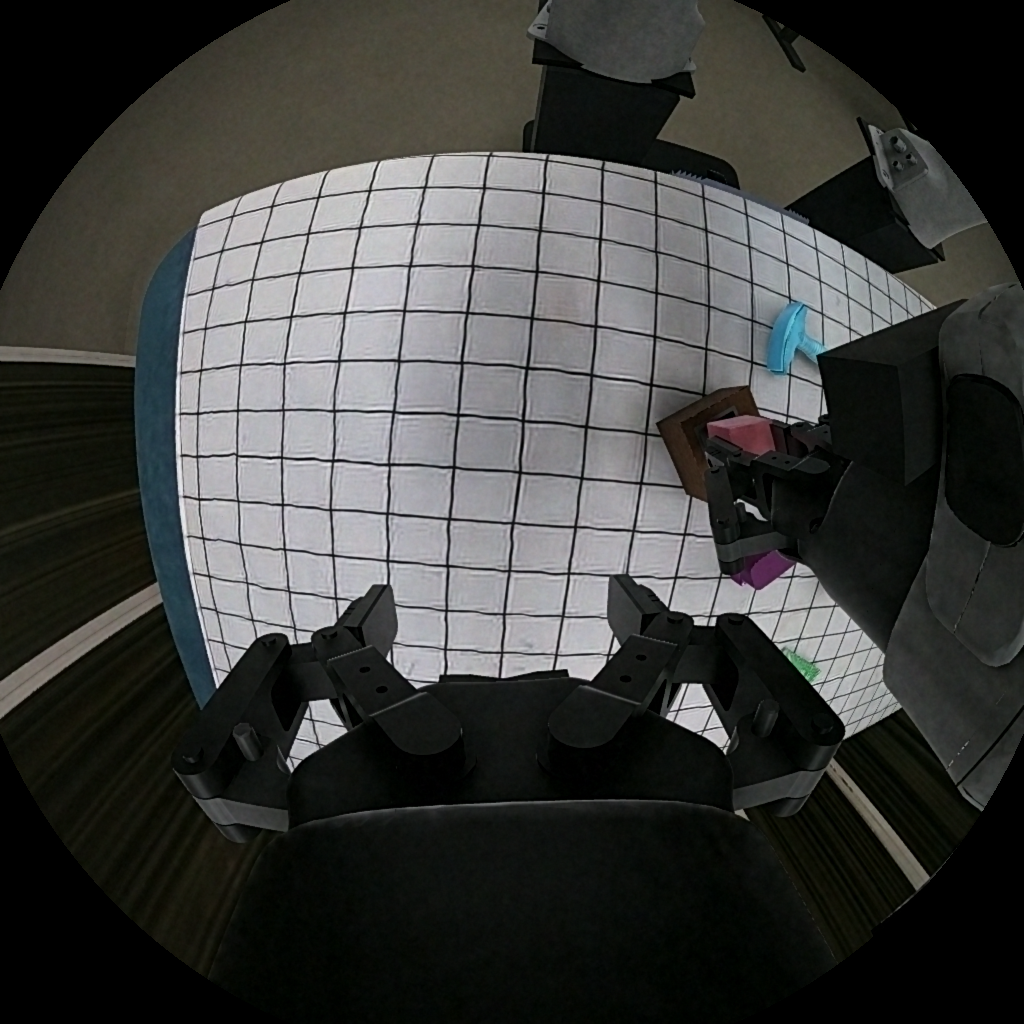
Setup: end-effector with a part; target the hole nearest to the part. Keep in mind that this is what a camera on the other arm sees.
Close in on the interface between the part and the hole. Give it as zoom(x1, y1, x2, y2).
zoom(660, 400, 780, 520)
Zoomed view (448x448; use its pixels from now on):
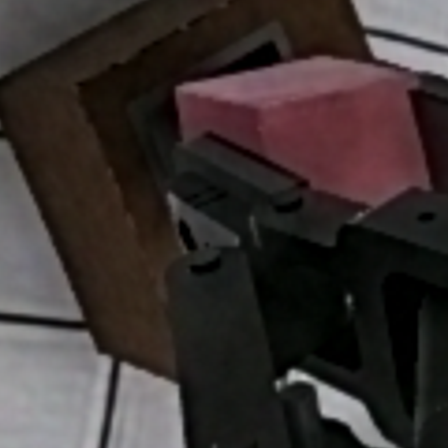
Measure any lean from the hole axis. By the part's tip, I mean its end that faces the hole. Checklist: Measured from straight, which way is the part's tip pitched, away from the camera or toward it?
The tip is pitched 6° away from the camera.
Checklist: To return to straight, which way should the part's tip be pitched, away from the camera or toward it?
The tip should be pitched 6° toward the camera.
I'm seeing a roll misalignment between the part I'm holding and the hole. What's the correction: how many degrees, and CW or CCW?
14° CCW
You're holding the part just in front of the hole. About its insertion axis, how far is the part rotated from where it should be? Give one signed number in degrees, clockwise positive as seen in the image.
+14°
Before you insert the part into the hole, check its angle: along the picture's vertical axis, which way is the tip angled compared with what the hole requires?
Up
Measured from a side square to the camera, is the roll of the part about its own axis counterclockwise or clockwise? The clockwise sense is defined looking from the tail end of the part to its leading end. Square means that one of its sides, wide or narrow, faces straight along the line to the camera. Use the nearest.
Counterclockwise
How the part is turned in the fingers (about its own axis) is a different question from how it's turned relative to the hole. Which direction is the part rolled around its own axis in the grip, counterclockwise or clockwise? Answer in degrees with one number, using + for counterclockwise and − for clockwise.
-10
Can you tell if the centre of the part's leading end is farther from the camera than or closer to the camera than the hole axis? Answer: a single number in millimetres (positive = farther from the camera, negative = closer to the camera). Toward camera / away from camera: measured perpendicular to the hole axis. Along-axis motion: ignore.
-2
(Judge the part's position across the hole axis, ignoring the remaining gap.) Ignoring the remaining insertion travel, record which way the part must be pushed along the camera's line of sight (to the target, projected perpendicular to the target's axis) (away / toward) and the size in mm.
Away, 2 mm
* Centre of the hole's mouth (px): (241,153)
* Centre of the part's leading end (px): (262,156)
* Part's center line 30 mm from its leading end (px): (344,182)
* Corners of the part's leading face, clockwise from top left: (172,86), (324,54), (344,223), (196,258)
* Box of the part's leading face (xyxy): [172, 54, 344, 258]
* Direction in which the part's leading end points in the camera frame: [0.06, -0.31, 0.95]
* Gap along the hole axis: 11 mm
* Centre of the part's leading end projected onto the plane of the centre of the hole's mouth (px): (231,152)
